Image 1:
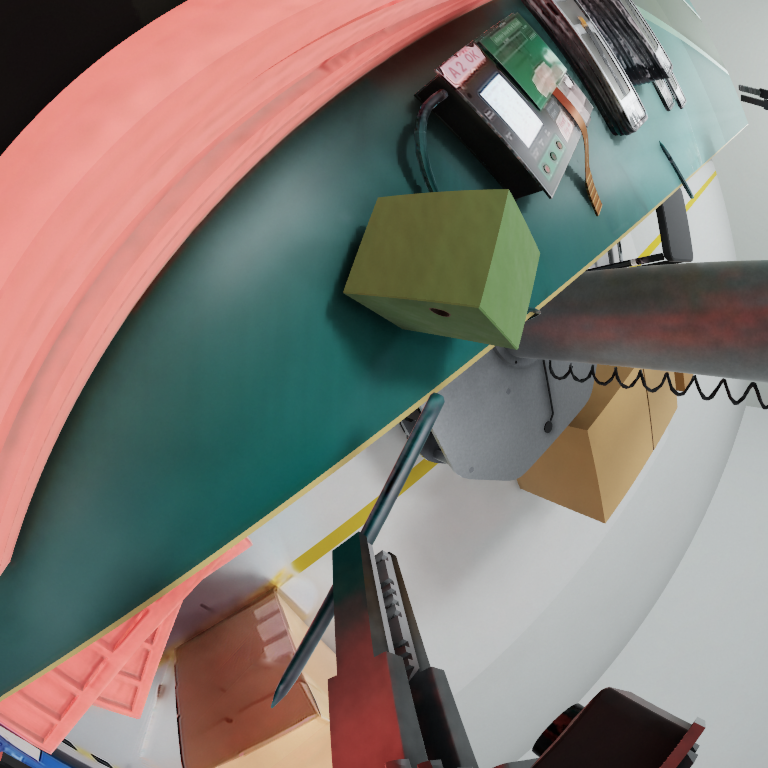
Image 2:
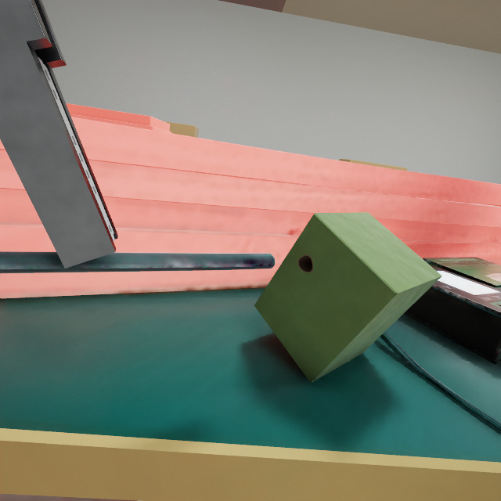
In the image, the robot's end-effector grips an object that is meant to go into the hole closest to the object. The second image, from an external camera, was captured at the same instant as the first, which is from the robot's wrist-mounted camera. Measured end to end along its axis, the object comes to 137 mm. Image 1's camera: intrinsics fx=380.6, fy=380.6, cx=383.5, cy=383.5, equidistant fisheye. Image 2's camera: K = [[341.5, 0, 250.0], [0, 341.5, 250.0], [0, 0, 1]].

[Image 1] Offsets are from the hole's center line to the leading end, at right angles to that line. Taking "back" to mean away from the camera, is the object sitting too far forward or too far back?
too far forward

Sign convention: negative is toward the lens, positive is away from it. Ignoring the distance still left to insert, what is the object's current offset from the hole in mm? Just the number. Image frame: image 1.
-2.2

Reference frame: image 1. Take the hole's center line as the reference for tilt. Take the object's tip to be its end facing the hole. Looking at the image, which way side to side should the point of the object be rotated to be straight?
Left

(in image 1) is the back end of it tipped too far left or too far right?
left

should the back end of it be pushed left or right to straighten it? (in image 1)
right

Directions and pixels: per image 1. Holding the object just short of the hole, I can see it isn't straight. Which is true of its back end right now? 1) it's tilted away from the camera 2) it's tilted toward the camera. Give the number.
2

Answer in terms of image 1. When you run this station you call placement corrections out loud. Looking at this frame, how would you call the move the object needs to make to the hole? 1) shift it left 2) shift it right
1

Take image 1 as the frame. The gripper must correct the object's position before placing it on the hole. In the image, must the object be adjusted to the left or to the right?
To the left
